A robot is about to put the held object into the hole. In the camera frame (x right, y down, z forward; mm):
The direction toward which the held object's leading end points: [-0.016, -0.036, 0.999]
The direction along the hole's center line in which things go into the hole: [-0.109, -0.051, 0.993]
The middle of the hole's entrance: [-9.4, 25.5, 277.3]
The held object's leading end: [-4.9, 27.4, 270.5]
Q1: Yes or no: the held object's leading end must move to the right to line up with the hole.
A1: no
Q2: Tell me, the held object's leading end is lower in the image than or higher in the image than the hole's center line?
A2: lower
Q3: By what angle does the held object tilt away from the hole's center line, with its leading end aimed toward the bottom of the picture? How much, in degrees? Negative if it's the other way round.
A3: 1
